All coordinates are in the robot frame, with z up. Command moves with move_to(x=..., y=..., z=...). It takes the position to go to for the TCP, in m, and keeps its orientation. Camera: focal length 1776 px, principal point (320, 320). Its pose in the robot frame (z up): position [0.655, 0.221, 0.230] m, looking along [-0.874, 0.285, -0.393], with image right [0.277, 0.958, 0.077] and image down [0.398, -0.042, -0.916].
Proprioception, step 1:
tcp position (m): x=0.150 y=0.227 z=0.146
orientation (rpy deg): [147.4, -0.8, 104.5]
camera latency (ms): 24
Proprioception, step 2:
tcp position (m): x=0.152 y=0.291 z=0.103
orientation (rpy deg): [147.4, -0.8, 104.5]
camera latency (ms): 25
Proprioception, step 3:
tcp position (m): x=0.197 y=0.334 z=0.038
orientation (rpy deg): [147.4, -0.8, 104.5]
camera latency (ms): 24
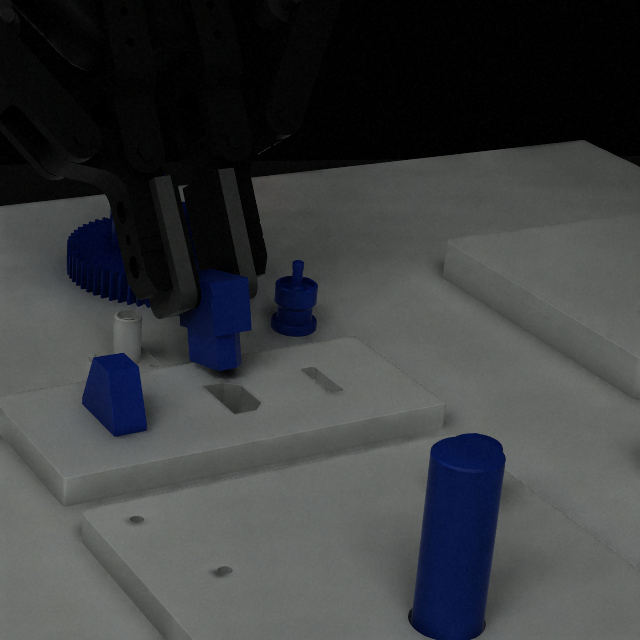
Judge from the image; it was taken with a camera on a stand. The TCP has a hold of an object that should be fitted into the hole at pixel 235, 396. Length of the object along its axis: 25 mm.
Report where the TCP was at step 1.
x=0.150 y=0.227 z=0.146

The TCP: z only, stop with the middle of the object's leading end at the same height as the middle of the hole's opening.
move_to(x=0.197, y=0.334, z=0.035)
